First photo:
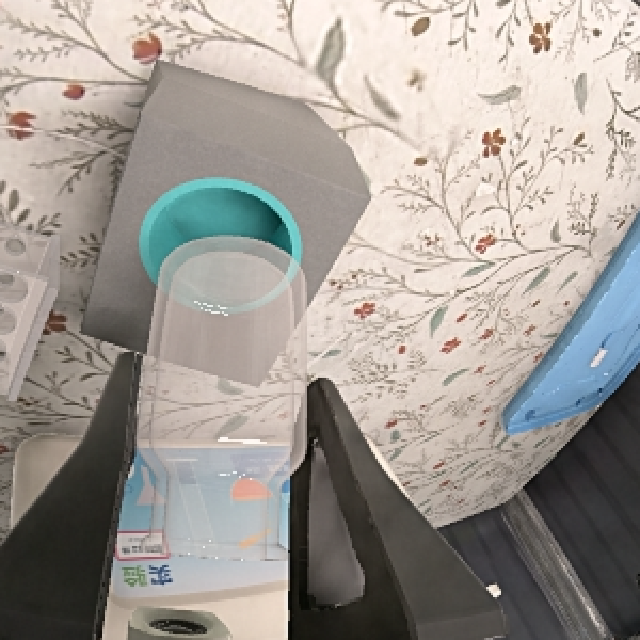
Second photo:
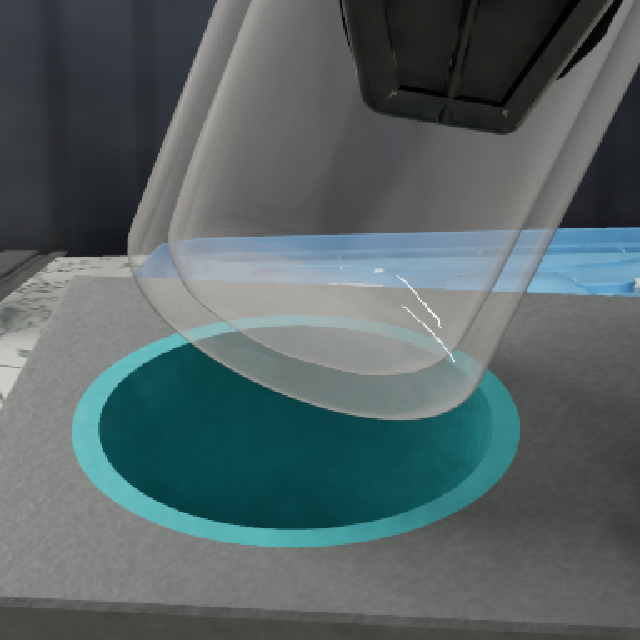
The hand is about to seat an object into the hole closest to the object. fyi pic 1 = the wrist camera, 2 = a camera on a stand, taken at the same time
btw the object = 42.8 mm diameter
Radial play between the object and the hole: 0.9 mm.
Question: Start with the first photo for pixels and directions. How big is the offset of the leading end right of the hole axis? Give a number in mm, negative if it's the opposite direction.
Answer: 4.7

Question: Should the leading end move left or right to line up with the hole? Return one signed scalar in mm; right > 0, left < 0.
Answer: -4.7

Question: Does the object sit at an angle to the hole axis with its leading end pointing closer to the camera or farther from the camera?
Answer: closer

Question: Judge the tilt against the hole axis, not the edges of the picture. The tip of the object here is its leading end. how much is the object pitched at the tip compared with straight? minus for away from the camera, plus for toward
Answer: +23°

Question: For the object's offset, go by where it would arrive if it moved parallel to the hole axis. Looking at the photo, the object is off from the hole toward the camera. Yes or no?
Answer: No

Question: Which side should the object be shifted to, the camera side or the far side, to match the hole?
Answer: The camera side, 0.6 mm.
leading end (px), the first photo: (233, 270)
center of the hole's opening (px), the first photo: (219, 251)
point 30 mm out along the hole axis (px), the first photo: (212, 316)
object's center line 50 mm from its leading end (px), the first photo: (221, 437)
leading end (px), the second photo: (294, 333)
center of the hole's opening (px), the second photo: (297, 415)
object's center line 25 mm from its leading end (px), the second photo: (381, 134)
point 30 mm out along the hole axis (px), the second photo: (295, 167)
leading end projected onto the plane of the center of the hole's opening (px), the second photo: (295, 395)
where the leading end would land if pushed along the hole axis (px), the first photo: (234, 254)

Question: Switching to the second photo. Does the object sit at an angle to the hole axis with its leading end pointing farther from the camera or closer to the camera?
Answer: closer

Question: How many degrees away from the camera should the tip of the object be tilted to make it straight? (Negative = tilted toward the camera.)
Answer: 5°
